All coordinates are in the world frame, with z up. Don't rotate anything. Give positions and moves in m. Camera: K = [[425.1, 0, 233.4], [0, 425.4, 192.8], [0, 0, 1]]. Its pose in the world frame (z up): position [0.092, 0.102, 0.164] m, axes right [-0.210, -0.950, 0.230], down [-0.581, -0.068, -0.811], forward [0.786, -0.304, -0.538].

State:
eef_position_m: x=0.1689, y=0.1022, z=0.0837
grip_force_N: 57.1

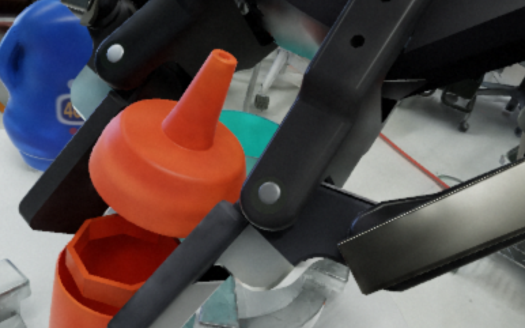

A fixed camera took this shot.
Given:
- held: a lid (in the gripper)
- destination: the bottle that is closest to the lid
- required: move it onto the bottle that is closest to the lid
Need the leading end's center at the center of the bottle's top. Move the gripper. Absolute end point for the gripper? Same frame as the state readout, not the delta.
x=0.1705, y=0.1091, z=0.0613
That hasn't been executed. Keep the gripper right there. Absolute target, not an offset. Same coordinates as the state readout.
x=0.1689, y=0.1022, z=0.0837
